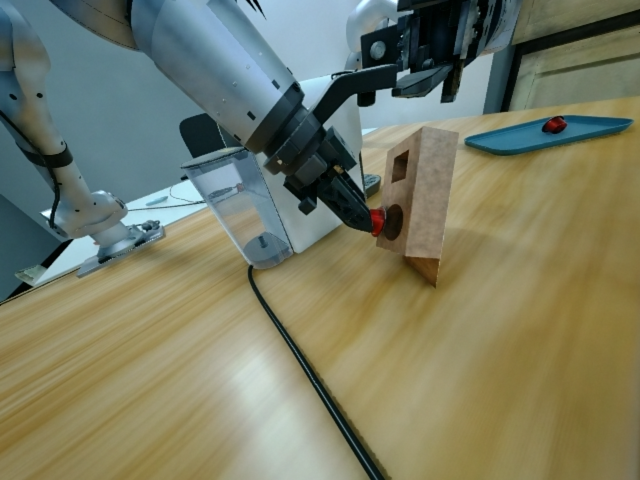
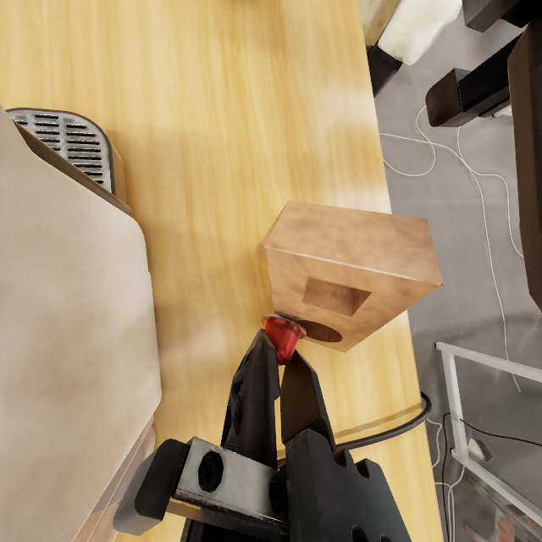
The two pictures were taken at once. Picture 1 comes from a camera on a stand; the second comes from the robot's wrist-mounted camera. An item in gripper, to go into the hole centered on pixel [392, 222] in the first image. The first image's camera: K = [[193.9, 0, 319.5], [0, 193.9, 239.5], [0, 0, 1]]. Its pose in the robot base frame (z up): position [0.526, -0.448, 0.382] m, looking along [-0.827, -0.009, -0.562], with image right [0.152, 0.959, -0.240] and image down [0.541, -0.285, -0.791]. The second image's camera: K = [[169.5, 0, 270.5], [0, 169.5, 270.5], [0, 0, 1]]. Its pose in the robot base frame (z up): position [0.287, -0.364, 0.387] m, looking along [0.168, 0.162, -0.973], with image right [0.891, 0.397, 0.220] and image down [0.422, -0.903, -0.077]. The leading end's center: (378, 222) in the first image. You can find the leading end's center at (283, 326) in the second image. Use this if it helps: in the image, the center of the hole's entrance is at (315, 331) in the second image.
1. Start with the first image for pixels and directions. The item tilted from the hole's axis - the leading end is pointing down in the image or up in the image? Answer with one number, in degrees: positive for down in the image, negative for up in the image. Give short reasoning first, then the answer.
Leading end at (378, 222)
10 mm back along its center line: (370, 220)
If it were straight, that would be at (370, 221)
The difference has a component of 0.8 px up in the image
At about 0.87 px/mm, that's 0.8 / 0.87 = 0.9 mm
Its tail end leans asin(0.9 / 10) = 5° that way, so its leading end points down in the image
Final answer: 5

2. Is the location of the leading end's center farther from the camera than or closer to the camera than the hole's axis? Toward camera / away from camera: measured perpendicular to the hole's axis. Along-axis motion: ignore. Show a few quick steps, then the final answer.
The first image: leading end at (378, 222), hole at (392, 222)
The second image: leading end at (283, 326), hole at (315, 331)
Let g be the gap along the axis, d the offset away from the first image's camera, and s the offset downward in the first image
s ≈ 0.9 mm
In the first image it looks 15.0 mm out along the axis: 0.88 g + 0.48 d = 15.0
In the second image it looks -24.5 mm across the axis (right is positive): -0.99 d - 0.11 s = -24.5
Solving: g = 3.6 mm, d = 24.6 mm
Final answer: farther

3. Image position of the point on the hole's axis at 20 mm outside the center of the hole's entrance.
(374, 220)

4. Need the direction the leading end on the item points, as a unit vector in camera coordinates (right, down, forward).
[0.97, 0.17, 0.17]

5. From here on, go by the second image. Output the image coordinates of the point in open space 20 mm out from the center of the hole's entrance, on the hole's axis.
(309, 359)

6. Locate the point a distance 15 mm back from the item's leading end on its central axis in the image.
(277, 344)

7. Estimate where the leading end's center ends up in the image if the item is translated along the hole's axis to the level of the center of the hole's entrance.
(284, 321)

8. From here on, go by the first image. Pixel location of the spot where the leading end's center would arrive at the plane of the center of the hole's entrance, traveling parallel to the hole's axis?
(381, 222)
